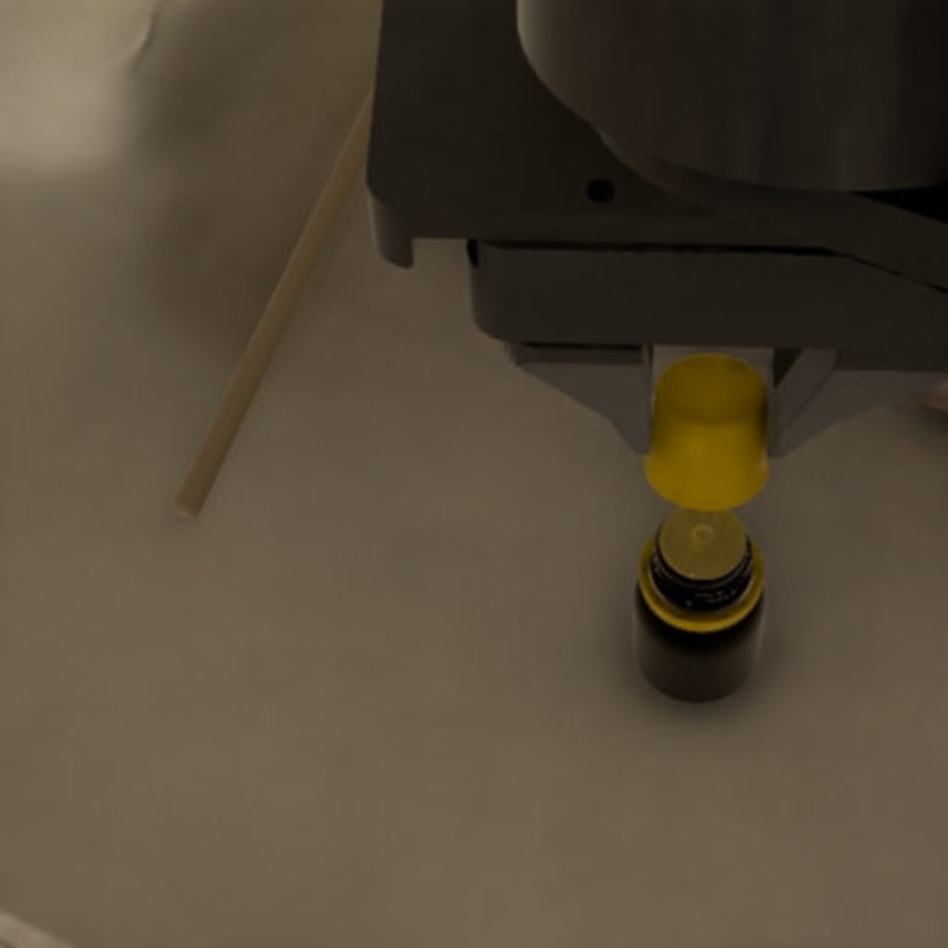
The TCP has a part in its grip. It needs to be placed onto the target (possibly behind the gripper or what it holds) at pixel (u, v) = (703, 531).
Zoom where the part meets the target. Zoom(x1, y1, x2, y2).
zoom(620, 360, 830, 570)
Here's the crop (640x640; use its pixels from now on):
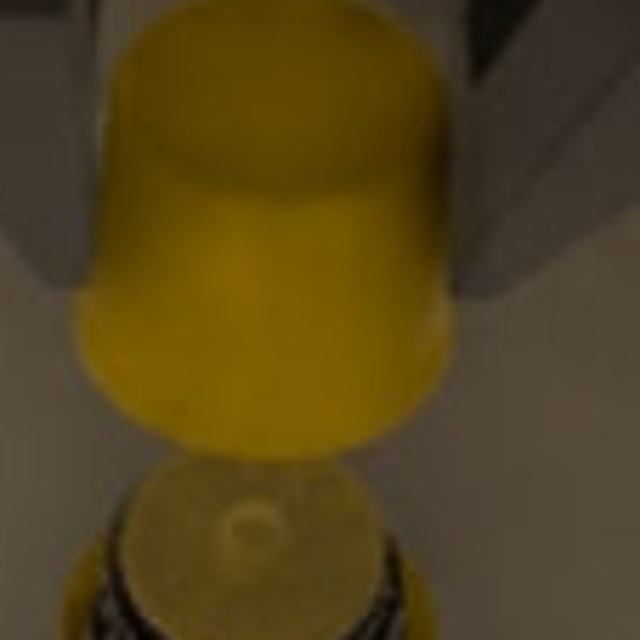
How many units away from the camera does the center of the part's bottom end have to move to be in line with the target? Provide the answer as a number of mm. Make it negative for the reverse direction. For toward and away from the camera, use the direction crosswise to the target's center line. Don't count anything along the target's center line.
-7
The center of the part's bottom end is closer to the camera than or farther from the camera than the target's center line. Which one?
farther
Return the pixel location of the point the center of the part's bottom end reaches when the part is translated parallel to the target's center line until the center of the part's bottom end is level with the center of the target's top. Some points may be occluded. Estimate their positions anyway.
(257, 413)
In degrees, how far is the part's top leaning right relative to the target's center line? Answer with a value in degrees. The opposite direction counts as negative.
+1
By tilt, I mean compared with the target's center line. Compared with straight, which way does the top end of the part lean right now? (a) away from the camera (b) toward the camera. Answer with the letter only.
a
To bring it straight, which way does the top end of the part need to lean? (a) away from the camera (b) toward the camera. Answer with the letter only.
b
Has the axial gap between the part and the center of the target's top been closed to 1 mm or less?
no
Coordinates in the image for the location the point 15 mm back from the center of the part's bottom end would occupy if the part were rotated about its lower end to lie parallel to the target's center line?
(271, 192)
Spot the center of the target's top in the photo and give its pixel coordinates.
(255, 522)
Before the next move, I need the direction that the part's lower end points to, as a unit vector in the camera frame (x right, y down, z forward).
[0.02, 0.69, 0.72]
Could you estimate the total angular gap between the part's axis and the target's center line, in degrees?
14 degrees
